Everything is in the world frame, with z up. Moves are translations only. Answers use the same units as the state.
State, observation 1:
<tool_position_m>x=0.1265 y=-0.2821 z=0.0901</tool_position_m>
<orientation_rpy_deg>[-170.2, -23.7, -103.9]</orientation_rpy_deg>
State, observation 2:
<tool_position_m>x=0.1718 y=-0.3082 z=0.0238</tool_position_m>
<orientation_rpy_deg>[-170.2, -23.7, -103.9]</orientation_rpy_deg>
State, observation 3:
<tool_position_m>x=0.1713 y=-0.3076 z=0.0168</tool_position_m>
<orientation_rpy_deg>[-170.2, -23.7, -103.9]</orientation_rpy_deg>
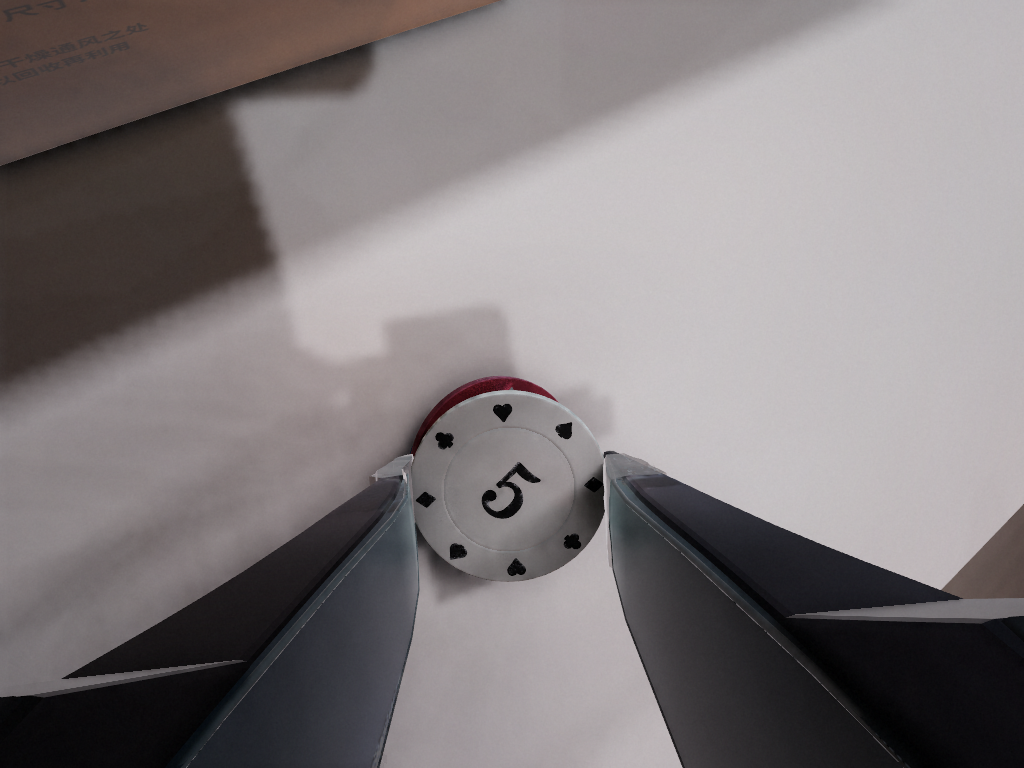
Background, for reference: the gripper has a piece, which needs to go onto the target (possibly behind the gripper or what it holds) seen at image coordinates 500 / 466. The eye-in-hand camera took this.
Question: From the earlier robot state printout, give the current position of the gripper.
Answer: x=0.1713 y=-0.3076 z=0.0168
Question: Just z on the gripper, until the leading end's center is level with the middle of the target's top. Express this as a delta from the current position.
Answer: x=0.0000 y=0.0000 z=-0.0098
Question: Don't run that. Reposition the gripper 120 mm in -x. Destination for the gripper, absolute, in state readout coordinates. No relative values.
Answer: x=0.0513 y=-0.3076 z=0.0168
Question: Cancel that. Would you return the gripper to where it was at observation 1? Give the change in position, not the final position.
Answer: x=-0.0448 y=0.0255 z=0.0733
